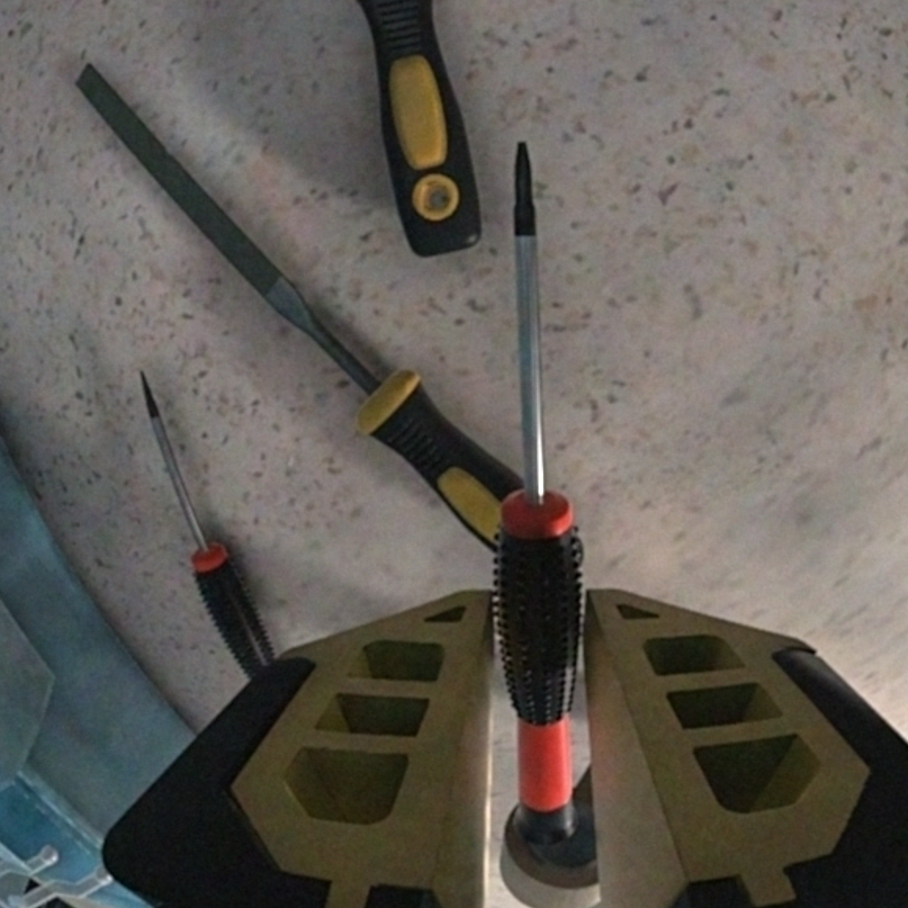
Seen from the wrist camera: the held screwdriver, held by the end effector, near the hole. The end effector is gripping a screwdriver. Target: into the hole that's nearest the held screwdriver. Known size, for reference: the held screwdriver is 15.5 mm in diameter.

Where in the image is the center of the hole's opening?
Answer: (568, 835)
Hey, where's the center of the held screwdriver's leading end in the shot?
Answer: (545, 822)
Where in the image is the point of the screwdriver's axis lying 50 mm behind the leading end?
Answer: (541, 702)
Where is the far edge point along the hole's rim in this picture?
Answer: (576, 805)
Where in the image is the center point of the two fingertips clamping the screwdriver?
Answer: (538, 612)
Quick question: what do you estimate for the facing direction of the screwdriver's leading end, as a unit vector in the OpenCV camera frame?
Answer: [0.04, 0.94, 0.34]
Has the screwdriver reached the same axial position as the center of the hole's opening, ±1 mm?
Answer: yes
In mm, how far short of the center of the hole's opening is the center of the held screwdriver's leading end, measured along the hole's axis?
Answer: 0.8 mm
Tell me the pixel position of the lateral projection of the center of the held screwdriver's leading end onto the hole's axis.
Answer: (568, 833)
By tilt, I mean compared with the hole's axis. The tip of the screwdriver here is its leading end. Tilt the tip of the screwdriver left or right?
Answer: Left
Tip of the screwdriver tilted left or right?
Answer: Right
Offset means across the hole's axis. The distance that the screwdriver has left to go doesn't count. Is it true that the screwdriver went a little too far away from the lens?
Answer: Yes
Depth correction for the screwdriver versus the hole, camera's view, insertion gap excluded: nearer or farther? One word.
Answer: nearer
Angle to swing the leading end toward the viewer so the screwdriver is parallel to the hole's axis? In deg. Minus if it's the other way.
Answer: +2
